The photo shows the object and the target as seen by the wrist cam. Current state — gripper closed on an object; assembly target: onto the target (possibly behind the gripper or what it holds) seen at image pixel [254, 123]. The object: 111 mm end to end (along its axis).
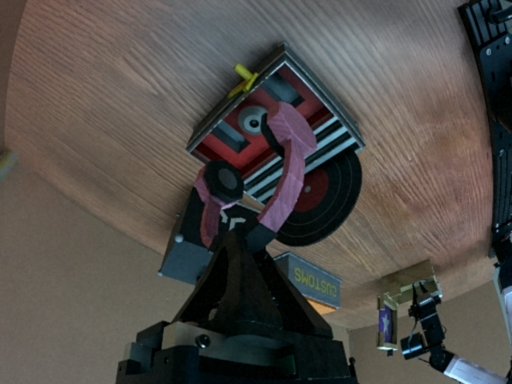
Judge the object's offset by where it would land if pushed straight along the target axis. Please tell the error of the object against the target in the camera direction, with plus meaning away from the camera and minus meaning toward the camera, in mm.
-4.2 mm

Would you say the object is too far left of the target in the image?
No

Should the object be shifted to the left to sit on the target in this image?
Yes

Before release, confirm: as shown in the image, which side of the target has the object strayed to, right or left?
Right
